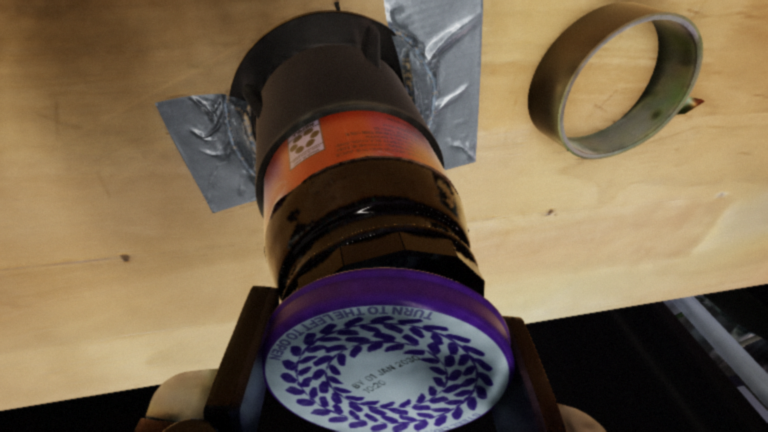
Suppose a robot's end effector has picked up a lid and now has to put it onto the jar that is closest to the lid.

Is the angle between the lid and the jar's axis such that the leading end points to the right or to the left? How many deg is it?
13 deg right

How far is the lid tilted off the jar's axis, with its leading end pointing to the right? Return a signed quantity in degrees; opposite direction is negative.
13

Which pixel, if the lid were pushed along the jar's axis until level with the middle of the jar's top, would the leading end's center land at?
(380, 325)

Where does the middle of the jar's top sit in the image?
(389, 323)

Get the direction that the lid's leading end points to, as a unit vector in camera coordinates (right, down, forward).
[0.02, -0.61, 0.79]

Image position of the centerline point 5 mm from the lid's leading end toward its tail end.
(386, 368)

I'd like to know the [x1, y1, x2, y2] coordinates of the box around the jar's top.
[285, 250, 484, 377]

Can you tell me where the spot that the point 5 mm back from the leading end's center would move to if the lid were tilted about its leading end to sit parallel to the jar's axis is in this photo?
(391, 368)

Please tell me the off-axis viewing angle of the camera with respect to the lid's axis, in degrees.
57

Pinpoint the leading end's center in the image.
(386, 351)

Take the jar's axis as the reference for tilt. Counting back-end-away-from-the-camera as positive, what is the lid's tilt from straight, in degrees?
-5 degrees

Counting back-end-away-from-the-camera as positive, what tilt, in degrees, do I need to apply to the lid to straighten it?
5 degrees

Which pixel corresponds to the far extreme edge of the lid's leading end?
(400, 410)

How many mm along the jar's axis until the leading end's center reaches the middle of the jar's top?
8.7 mm

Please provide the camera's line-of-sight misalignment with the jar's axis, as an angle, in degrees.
57
